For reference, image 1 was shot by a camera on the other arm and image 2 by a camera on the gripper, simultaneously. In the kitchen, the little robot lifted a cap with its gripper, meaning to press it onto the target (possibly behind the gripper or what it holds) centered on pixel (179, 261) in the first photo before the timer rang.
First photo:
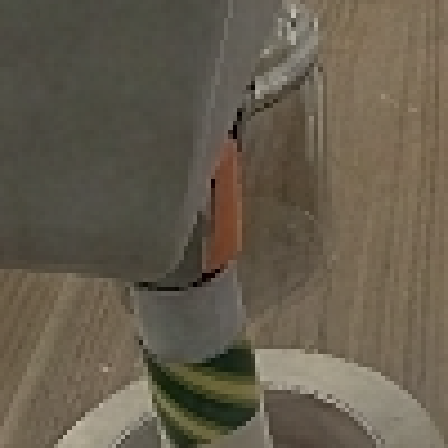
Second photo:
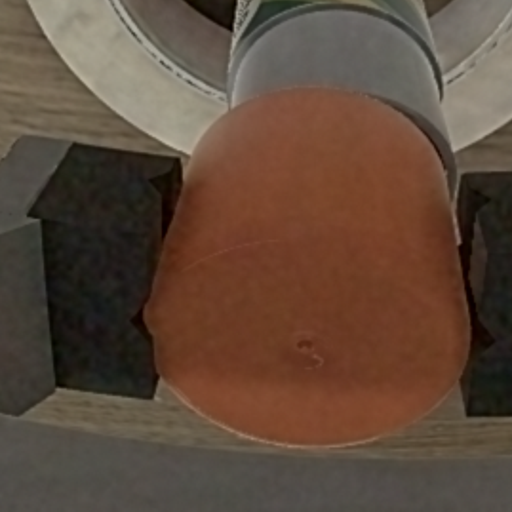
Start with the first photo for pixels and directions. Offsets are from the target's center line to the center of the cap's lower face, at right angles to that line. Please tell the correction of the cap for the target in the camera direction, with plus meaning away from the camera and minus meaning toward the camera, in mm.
-2.3 mm
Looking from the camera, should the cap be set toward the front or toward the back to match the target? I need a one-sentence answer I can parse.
It should be set toward the front.
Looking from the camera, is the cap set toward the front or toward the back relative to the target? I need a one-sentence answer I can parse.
It is set toward the back.
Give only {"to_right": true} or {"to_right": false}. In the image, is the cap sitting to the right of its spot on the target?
{"to_right": true}
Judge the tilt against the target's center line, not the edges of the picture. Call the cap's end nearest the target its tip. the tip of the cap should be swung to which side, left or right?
right
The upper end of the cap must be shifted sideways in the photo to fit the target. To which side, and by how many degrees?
Left, 6.1°
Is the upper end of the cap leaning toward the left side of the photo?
No
